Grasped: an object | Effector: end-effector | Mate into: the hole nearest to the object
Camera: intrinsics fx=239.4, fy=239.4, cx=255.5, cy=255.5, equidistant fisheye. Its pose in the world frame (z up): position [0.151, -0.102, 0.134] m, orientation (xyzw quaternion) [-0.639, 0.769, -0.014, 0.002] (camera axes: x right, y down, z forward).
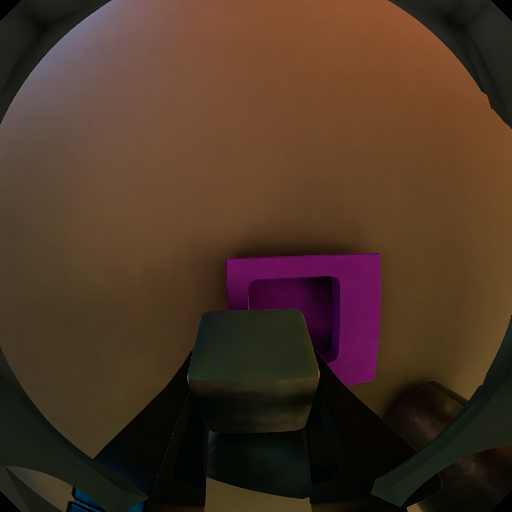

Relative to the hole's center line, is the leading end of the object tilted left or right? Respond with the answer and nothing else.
Right

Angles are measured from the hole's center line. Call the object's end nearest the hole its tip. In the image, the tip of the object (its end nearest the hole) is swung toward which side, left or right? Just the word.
right

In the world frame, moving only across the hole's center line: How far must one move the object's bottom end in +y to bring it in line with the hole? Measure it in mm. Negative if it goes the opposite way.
-21.1

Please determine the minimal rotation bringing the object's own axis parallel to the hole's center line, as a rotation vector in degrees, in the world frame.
[4, 25, 0]

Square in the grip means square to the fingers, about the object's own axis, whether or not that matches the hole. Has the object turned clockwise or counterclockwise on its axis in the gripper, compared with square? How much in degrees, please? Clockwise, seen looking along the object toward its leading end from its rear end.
Counterclockwise, 0.7°

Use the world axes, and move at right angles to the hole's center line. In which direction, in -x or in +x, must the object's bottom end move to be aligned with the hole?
+x

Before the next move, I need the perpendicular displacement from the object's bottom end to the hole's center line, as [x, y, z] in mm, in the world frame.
[1.4, -21.1, 0.0]

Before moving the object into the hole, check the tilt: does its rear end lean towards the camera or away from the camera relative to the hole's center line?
Away

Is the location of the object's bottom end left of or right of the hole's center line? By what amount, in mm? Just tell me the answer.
Left, 21.1 mm

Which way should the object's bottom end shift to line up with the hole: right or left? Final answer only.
Right

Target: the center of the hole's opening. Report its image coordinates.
(296, 324)

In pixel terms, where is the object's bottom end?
(253, 342)

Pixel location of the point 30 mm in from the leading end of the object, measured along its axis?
(254, 401)

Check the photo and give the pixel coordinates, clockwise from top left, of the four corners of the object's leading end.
(203, 308), (300, 305), (293, 367), (215, 369)

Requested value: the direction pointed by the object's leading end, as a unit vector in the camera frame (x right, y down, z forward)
[-0.02, -0.41, 0.91]

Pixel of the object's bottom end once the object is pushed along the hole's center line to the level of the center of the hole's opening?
(253, 335)

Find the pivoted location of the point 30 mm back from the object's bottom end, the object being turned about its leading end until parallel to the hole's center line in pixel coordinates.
(253, 373)
